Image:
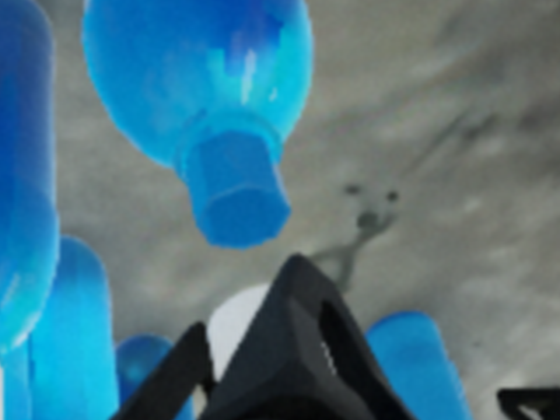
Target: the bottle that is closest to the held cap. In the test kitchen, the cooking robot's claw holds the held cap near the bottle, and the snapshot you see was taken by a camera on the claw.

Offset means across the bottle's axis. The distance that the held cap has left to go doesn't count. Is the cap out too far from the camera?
Yes
